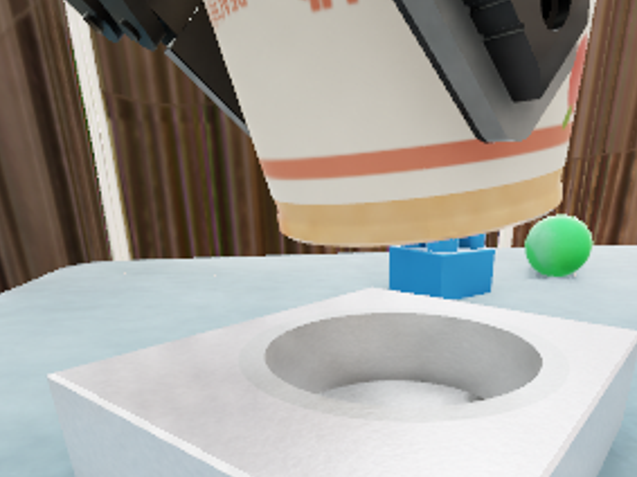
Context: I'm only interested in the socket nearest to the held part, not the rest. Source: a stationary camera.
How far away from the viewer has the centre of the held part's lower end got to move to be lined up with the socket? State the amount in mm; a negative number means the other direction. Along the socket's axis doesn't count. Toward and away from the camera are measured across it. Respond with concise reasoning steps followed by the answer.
Bottom at x=416, y=210, socket at x=402, y=347
Gap along the axis ≈ 40.8 mm
Pushed straight in, it lands at x=411, y=352
Its miss has a component of 5.2 px toward the viewer
Scale that way ≈ 1.07 px/mm
Offset = 5.2 / 1.07 = 4.9 mm
Answer: 4.9
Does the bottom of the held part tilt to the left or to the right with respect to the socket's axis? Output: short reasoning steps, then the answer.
Bottom at x=416, y=210
30 mm back along its center line: x=406, y=81
If it were straight, that would be at x=421, y=82
The difference has a component of 14.8 px to the left
At about 4.12 px/mm, that's 14.8 / 4.12 = 3.6 mm
Its top leans asin(3.6 / 30) = 7° that way, so its bottom points to the right
Answer: right
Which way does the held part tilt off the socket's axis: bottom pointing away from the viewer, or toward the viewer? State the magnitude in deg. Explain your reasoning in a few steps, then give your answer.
If it were straight, the held part would be seen about 87° from end-on
It's seen about 80° from end-on
Its top leans 87 - 80 = 7° toward the viewer, so its bottom points away from the viewer
Answer: away, 7°
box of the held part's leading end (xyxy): [280, 186, 561, 247]
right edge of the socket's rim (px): x=538, y=351
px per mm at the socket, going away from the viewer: 1.0
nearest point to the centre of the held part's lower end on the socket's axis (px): x=406, y=209
